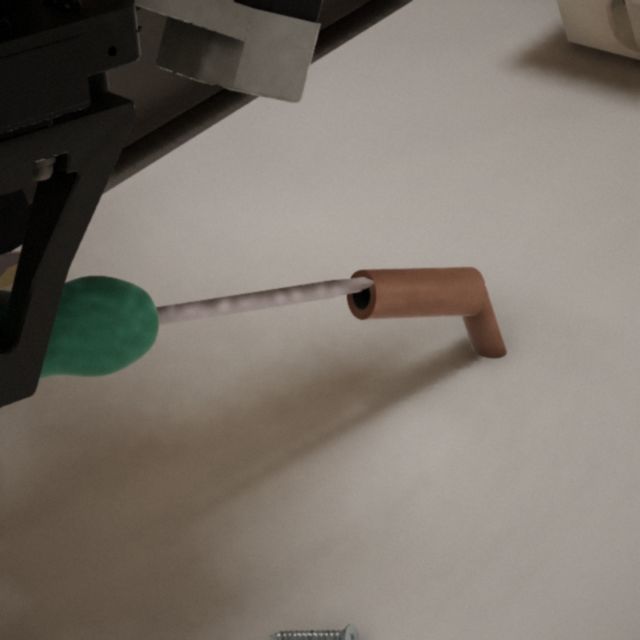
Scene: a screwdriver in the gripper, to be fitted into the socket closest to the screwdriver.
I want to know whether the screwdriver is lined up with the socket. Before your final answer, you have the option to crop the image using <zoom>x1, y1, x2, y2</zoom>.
<zoom>290, 190, 440, 340</zoom>
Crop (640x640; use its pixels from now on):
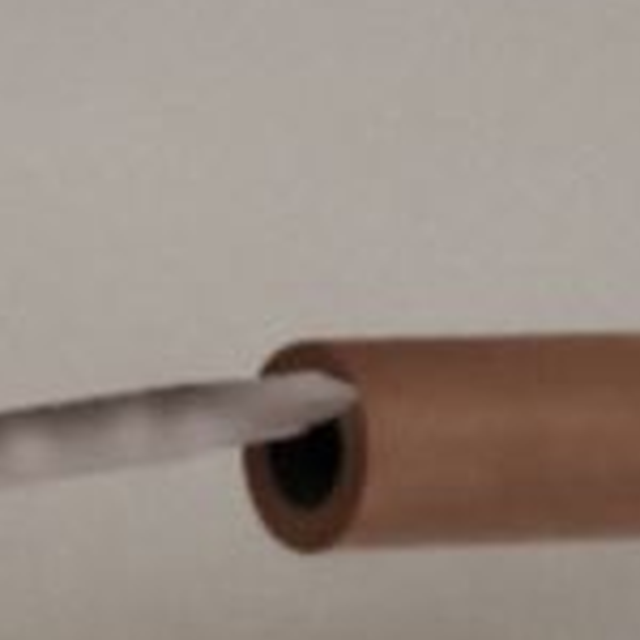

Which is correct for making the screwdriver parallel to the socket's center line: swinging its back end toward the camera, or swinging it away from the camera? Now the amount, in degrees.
Toward, 0.6°

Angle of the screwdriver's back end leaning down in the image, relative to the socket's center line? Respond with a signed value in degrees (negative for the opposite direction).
6.1

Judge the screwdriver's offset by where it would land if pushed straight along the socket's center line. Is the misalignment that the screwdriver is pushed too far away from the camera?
No

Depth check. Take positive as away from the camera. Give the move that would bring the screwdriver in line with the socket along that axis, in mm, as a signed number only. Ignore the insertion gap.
+8

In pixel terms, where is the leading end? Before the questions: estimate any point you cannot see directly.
(354, 395)

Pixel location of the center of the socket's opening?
(304, 447)

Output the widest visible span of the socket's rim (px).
120 px

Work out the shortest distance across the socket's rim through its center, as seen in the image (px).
72 px

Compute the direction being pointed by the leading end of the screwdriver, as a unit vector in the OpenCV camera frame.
[0.81, -0.14, 0.57]

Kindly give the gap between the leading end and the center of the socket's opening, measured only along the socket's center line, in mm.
2 mm

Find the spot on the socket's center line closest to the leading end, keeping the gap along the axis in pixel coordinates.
(280, 448)

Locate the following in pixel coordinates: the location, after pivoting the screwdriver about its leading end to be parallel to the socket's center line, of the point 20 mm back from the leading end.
(106, 402)

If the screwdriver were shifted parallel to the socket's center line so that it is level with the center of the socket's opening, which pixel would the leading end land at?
(378, 394)
